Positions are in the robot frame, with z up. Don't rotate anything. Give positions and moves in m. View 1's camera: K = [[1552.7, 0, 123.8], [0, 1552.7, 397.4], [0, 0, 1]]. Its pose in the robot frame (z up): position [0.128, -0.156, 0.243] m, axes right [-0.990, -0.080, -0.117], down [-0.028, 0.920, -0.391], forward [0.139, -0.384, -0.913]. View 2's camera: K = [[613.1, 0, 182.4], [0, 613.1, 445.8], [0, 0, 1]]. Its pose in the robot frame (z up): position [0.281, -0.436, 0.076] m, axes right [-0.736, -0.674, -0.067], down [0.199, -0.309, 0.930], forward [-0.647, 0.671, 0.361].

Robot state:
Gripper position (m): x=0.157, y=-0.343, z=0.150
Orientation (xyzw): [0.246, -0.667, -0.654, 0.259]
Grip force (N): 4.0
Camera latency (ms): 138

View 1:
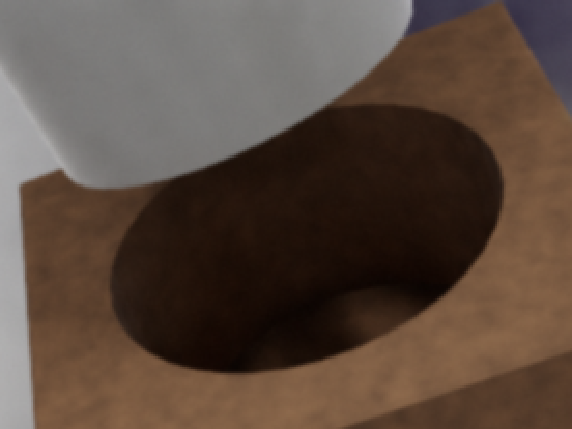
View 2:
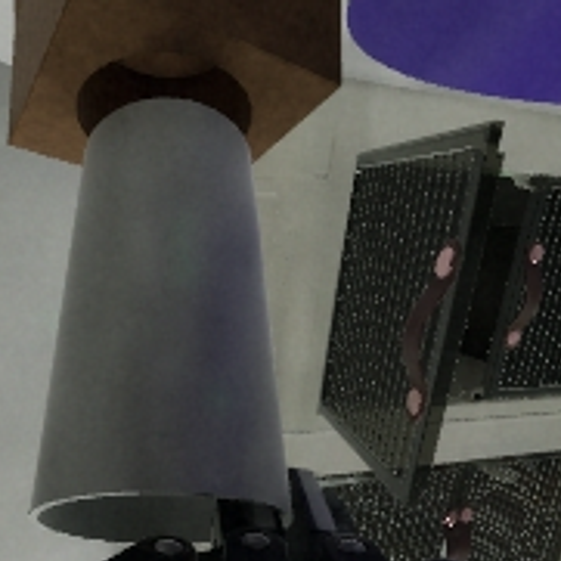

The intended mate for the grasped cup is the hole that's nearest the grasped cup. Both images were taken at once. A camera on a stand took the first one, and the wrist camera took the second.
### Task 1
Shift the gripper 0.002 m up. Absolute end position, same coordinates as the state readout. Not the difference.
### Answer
x=0.157, y=-0.343, z=0.152
